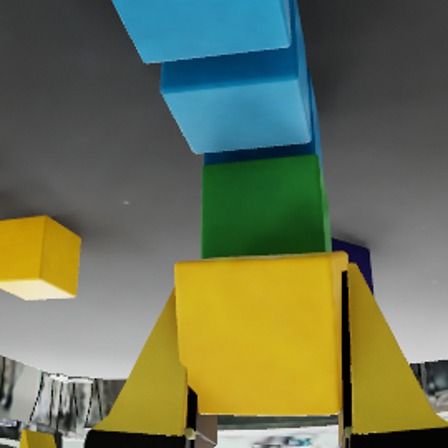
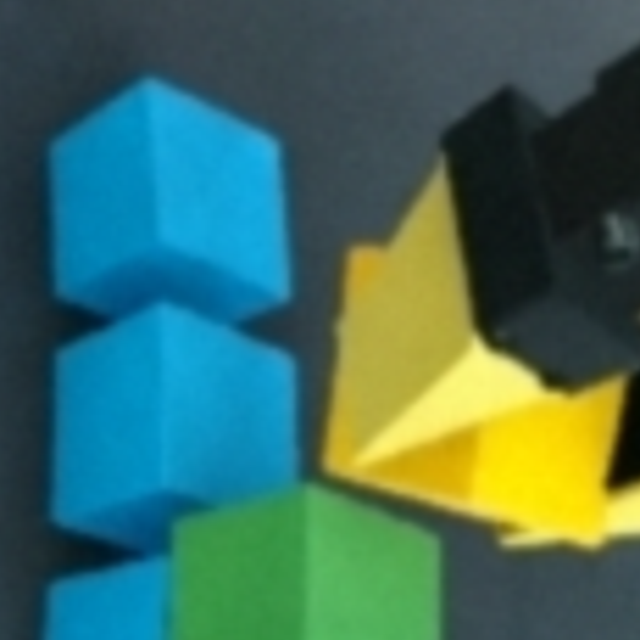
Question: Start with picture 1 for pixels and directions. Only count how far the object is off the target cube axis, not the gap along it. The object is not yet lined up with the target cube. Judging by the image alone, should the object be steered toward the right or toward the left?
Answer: Toward the left

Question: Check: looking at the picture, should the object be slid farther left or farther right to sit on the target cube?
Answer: Farther left

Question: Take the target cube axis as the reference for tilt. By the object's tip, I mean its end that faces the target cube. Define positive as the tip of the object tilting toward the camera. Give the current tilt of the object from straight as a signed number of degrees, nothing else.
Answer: 19
